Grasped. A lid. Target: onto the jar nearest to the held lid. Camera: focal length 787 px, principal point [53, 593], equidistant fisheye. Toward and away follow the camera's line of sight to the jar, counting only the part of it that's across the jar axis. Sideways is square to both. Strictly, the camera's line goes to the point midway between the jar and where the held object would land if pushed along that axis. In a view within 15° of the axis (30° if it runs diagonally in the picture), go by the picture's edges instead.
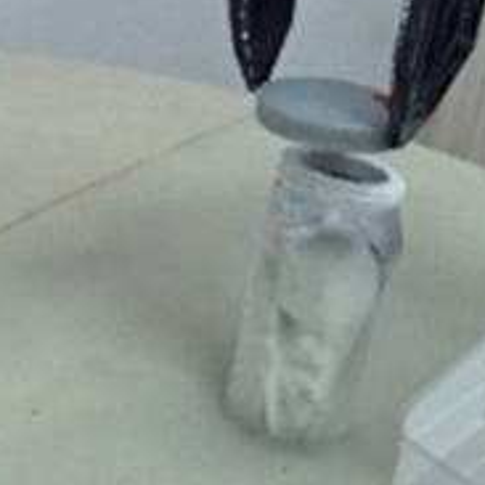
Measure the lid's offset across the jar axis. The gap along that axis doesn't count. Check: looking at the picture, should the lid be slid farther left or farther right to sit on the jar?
Farther right

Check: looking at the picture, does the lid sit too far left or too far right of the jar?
Too far left

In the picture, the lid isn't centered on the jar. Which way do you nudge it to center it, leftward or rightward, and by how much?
Rightward, 6 mm

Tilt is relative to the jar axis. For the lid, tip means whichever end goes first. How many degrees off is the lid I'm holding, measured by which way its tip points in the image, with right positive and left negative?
4°

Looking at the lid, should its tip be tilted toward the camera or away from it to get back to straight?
toward

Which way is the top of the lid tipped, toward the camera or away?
toward

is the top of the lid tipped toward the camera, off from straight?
yes
